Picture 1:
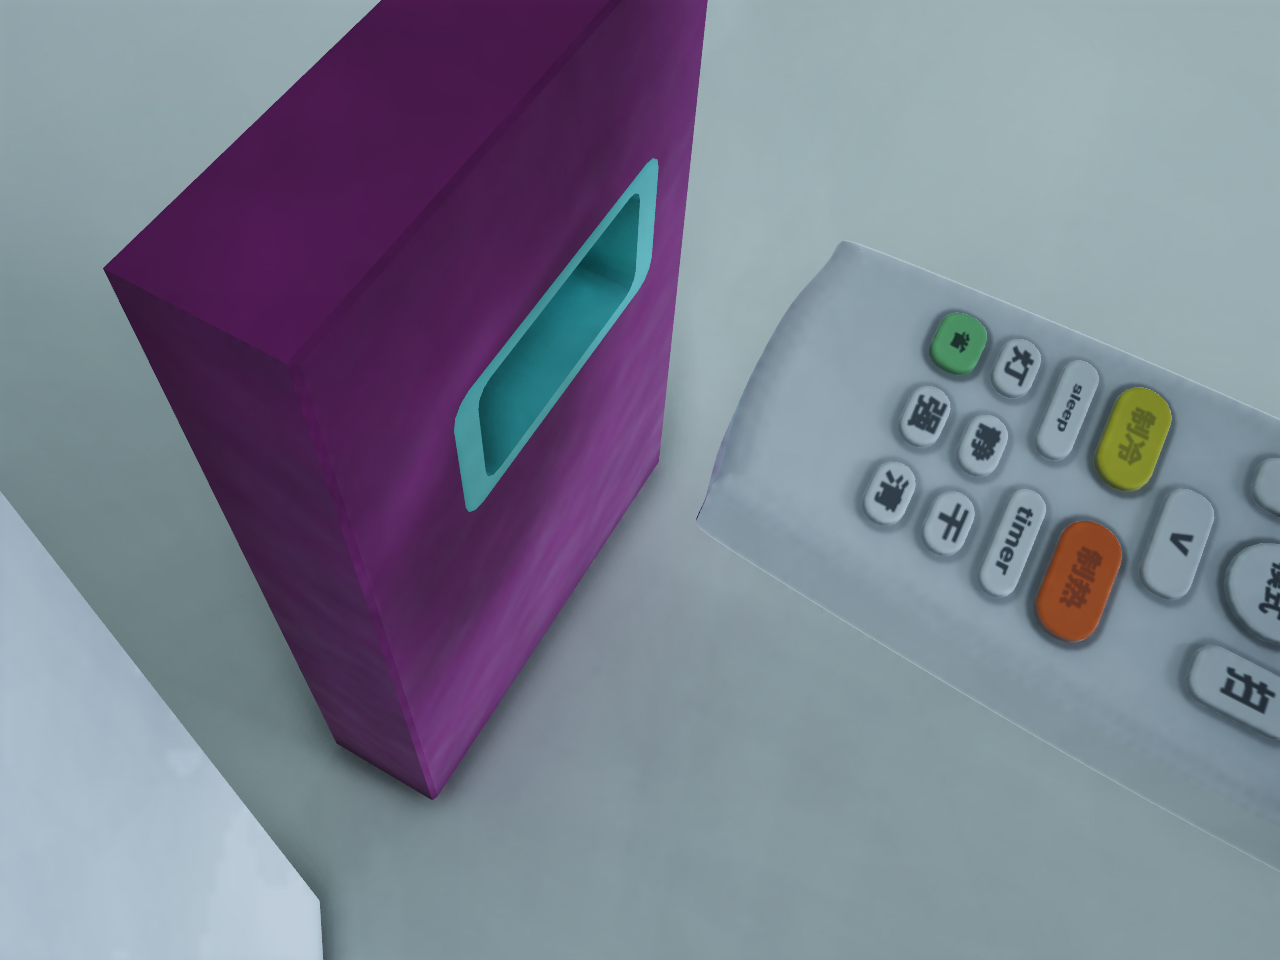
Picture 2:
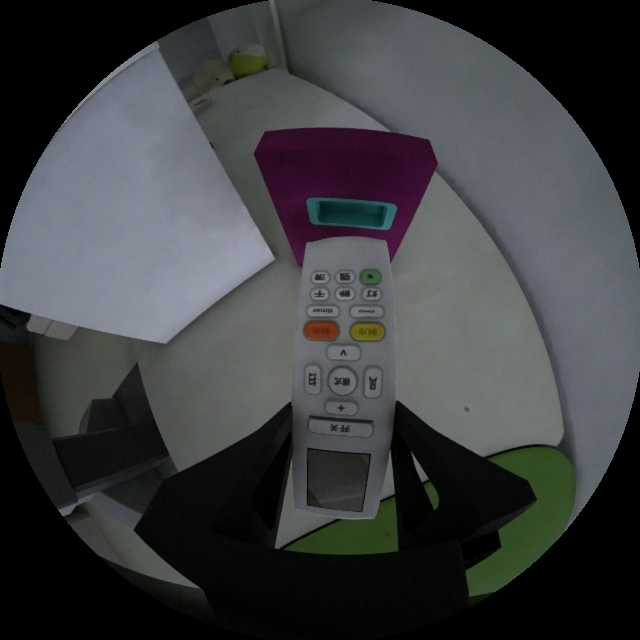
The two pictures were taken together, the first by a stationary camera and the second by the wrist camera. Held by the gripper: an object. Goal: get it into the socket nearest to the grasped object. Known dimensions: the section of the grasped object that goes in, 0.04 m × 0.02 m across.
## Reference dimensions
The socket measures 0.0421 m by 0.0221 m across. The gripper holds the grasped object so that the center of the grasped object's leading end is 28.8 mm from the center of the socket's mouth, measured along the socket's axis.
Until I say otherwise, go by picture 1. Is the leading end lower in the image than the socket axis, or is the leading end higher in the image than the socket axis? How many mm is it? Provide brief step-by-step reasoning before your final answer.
Leading end at [752, 374], socket at [564, 334]
Gap along the axis ≈ 28.8 mm
Pushed straight in, it lands at [558, 282]
Its miss has a component of 43.9 px toward the top of the picture
Scale that way ≈ 7.38 px/mm
Offset = 43.9 / 7.38 = 5.9 mm
Answer: Higher, 5.9 mm
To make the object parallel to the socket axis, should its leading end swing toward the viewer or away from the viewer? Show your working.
If it were straight, the object would be seen about 80° from end-on
It's seen about 88° from end-on
Its back end leans 88 - 80 = 8° away from the viewer, so its leading end points toward the viewer
Answer: Away
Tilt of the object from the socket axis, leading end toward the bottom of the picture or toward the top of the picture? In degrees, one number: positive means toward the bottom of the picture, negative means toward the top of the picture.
-1
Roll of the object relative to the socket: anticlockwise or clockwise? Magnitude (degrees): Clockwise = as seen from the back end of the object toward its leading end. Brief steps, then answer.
Across its leading end, its midline runs from [705, 463] to [797, 291]
Matched to the socket, that would run from [708, 457] to [793, 298]
So it's rolled about 7° anticlockwise
Answer: Anticlockwise, 7°
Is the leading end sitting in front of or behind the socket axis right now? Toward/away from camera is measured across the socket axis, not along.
In front
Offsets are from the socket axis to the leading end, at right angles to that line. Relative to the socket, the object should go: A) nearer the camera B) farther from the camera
B
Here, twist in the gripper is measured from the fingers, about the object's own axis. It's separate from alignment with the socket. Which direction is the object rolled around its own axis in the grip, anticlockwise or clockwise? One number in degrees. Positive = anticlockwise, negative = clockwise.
8
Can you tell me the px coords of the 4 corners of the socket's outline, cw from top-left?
[641, 183], [634, 284], [487, 484], [476, 395]
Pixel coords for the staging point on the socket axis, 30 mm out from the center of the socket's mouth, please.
[754, 426]
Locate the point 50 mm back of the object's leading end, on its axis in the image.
[1113, 557]
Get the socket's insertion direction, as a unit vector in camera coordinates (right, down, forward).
[-0.87, -0.44, 0.22]
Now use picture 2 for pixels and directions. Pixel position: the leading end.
[347, 242]
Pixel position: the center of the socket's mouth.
[351, 214]
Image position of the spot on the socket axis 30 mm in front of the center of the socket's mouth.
[348, 256]
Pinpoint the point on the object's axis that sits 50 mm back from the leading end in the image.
[346, 344]
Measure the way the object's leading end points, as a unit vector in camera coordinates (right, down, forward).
[0.03, -1.00, 0.06]
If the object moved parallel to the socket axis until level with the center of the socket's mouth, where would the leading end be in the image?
[349, 200]
